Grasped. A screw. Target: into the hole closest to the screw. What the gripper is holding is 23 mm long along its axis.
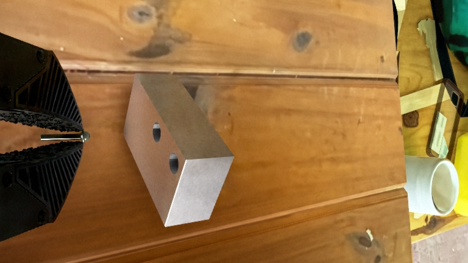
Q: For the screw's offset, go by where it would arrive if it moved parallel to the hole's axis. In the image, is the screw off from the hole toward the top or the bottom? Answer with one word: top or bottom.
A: bottom
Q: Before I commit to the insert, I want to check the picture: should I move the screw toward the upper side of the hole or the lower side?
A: Move it toward the upper side in the picture.
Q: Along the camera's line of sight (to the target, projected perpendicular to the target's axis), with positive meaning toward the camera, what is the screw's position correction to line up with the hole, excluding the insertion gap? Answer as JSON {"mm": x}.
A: {"mm": 7.4}
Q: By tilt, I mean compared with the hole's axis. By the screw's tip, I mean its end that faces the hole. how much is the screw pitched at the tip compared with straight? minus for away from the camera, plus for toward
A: +12.1°
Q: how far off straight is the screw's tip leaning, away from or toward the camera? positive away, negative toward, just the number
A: -12.1°
